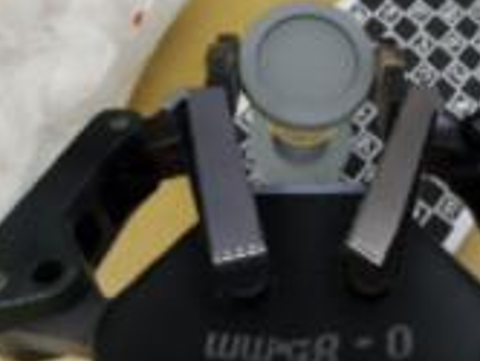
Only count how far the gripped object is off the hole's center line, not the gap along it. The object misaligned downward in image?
Yes
